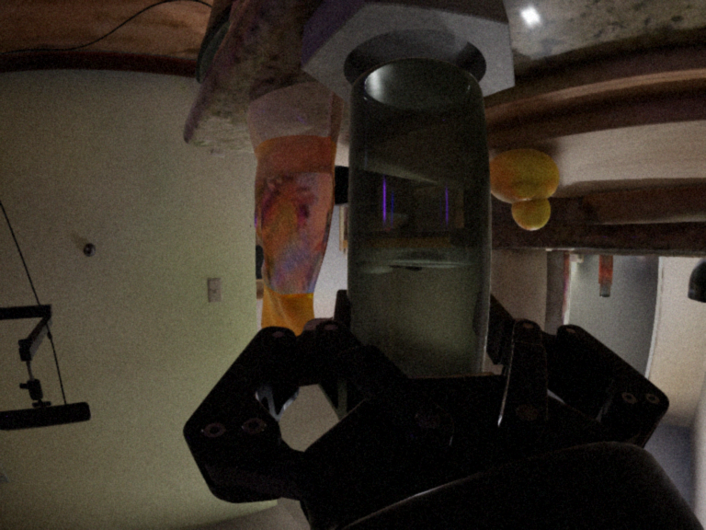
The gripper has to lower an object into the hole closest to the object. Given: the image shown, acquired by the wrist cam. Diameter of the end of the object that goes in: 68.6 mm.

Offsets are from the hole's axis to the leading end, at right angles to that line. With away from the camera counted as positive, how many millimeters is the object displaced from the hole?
10.0 mm
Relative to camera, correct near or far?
Near
